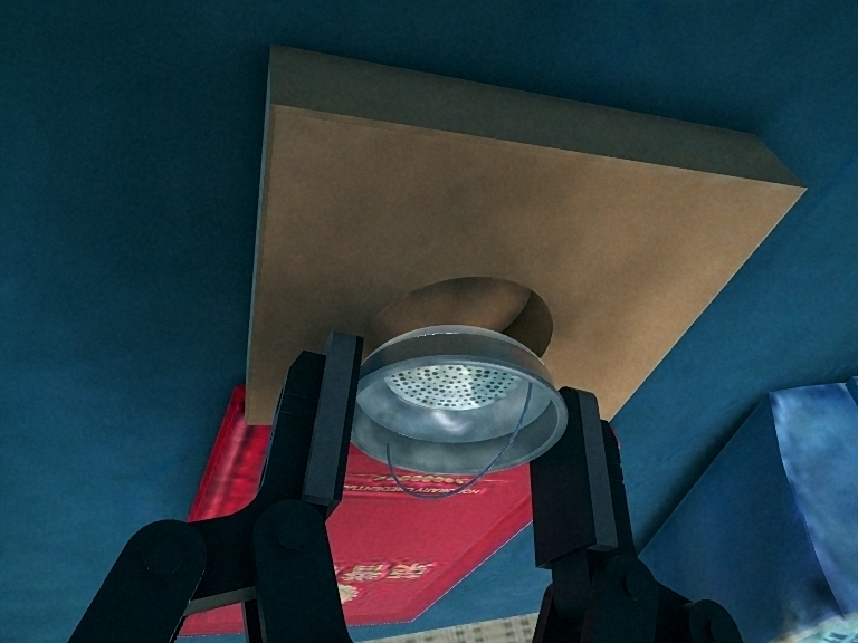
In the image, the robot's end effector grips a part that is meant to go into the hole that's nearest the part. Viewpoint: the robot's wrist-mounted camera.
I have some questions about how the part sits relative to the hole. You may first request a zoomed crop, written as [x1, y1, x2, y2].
[260, 160, 640, 540]
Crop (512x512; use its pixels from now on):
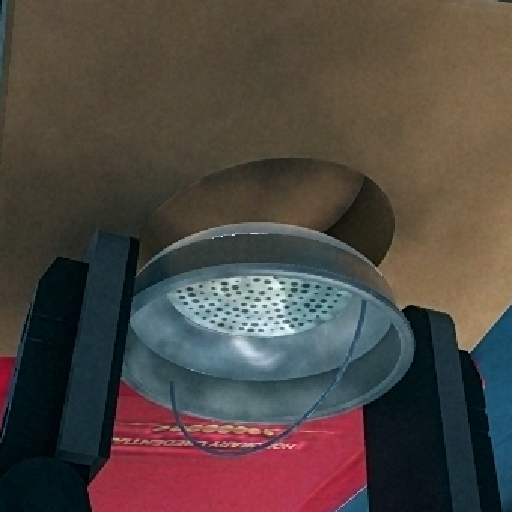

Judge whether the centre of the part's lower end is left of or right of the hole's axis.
Left

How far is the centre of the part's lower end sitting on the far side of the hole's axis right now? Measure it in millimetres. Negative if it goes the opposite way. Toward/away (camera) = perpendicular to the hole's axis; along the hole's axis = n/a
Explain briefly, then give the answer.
Leading end at (259, 285), hole at (263, 254)
Gap along the axis ≈ 10.8 mm
Pushed straight in, it lands at (247, 240)
Its miss has a component of 17.9 px towards the camera
Scale that way ≈ 3.21 px/mm
Offset = 17.9 / 3.21 = 5.6 mm
So: -5.6
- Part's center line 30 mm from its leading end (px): (259, 442)
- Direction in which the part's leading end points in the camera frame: [0.02, -0.77, 0.64]
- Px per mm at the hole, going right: 5.1
